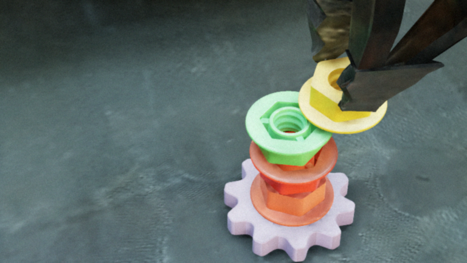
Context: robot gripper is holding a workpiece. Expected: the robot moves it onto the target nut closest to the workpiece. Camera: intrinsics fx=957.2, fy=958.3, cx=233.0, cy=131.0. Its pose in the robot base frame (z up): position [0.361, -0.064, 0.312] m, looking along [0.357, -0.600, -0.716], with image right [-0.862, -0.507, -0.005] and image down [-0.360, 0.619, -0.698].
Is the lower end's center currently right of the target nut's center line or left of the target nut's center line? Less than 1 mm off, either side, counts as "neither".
right
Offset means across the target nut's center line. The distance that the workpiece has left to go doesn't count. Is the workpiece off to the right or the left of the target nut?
It's off to the right.
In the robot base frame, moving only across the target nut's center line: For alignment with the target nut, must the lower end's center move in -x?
no
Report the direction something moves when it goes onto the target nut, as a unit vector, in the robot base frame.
[0.00, 0.00, -1.00]
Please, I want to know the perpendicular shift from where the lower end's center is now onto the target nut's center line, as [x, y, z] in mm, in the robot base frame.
[14.9, 15.1, 0.0]
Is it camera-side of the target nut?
No.
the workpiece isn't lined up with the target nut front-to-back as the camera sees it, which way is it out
back, away from the camera
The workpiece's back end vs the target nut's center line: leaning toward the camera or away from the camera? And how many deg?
toward, 1°
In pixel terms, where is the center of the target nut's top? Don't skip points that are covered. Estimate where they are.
(289, 120)
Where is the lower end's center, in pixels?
(342, 103)
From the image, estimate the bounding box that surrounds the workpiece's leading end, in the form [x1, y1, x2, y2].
[298, 72, 386, 135]
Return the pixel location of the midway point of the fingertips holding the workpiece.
(333, 86)
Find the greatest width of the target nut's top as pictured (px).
89 px
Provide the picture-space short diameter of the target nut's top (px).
62 px
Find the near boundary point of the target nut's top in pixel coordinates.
(286, 153)
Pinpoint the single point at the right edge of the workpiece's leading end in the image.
(386, 106)
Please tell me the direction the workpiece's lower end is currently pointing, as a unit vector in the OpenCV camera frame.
[0.01, 0.69, 0.72]
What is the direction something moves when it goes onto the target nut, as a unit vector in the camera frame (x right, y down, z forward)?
[0.00, 0.70, 0.72]
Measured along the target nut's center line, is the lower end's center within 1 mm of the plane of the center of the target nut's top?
no
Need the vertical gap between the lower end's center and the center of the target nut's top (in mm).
4 mm
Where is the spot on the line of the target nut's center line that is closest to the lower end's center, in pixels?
(290, 113)
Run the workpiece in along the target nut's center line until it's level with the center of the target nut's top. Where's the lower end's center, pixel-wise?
(341, 110)
